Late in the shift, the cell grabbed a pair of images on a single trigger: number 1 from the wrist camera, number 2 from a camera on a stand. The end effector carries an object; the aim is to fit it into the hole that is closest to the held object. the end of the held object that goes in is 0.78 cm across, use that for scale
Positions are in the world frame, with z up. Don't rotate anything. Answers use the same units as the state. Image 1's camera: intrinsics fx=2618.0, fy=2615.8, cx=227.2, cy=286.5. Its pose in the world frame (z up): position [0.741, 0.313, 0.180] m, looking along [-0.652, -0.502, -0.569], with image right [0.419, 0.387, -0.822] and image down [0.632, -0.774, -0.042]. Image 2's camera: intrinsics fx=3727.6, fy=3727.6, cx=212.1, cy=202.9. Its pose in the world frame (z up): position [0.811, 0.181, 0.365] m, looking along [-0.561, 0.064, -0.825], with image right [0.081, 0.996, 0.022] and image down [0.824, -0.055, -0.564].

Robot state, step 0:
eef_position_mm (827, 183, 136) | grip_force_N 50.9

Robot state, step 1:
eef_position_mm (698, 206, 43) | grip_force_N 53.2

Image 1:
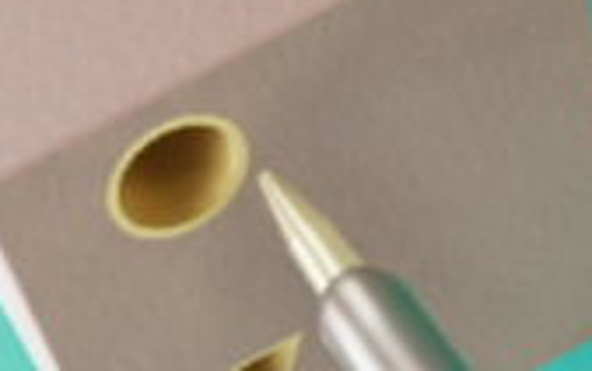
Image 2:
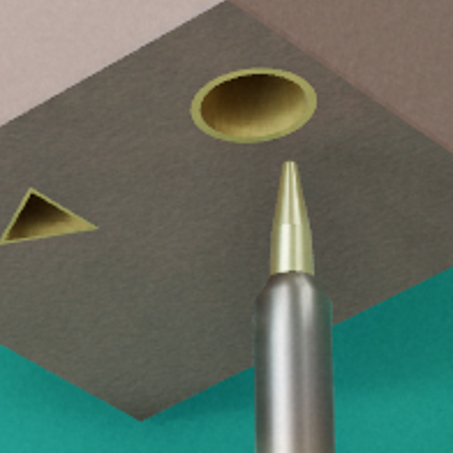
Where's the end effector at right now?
(698, 206, 43)
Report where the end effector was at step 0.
(827, 183, 136)
